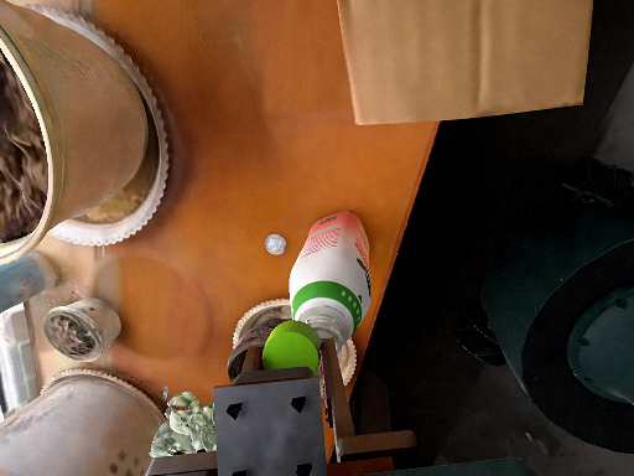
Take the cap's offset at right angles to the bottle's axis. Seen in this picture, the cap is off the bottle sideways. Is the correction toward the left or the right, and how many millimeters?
Toward the right, 14.1 mm
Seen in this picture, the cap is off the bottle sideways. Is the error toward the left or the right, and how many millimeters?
Toward the left, 14.1 mm
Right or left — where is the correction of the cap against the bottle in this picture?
Right
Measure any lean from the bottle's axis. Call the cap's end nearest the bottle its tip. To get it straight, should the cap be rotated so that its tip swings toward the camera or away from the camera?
Toward the camera
